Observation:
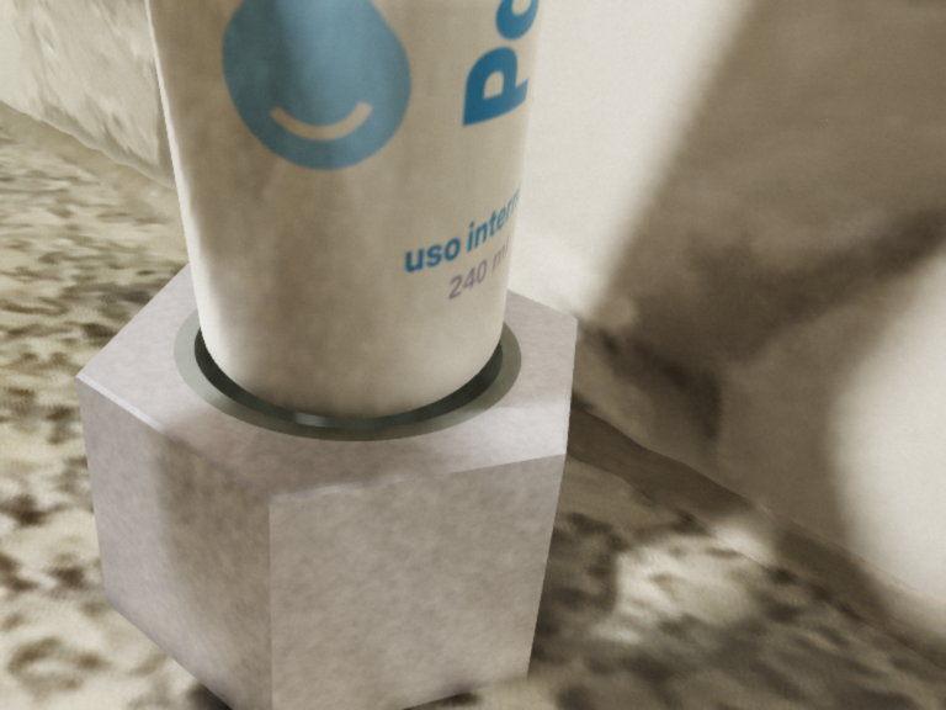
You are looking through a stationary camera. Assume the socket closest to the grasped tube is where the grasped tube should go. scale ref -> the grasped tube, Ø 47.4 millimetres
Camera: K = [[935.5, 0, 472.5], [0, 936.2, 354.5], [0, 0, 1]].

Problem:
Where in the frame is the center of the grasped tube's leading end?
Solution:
[354, 306]
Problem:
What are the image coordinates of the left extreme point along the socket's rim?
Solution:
[196, 336]
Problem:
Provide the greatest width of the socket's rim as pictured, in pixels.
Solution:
307
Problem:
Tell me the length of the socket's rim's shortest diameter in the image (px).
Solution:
152
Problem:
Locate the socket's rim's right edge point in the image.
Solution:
[501, 347]
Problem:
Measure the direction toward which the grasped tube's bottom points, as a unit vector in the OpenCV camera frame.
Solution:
[-0.08, 0.71, 0.70]
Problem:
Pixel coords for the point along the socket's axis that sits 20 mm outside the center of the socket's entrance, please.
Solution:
[356, 227]
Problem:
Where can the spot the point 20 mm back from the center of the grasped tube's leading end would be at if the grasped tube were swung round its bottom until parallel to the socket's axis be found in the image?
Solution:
[358, 186]
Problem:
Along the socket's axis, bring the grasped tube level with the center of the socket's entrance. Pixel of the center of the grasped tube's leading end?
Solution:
[353, 342]
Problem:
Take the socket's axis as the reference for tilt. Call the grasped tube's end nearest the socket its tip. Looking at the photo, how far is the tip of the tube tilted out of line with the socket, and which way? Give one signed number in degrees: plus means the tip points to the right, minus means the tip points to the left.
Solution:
2.1°
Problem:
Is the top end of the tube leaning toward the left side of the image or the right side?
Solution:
Left side
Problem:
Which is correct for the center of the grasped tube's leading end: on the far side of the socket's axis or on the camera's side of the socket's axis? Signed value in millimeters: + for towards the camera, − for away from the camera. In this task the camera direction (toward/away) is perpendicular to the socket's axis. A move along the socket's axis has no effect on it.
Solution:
0.1
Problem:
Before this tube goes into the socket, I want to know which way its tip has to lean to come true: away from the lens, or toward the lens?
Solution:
Toward the lens
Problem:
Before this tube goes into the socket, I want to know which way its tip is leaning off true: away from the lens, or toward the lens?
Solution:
Away from the lens
